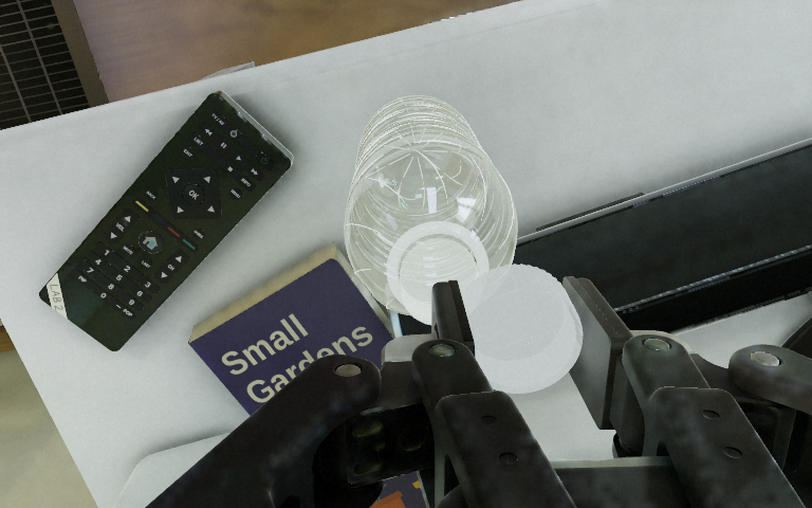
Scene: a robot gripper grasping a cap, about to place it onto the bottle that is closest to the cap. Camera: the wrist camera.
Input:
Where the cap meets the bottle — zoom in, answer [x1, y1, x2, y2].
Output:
[330, 90, 670, 430]
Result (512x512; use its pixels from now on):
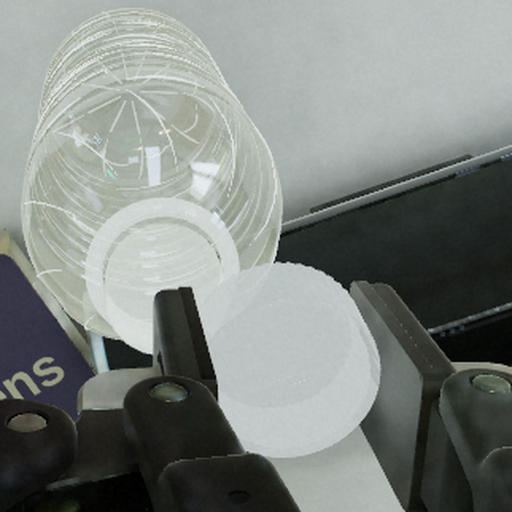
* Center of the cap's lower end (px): (274, 341)
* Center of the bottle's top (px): (167, 301)
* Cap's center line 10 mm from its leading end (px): (286, 371)
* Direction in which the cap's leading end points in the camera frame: [-0.02, -0.38, 0.92]
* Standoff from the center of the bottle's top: 26.5 mm
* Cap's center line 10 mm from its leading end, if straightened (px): (286, 370)
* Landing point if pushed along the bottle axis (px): (250, 279)
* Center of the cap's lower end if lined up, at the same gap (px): (179, 366)
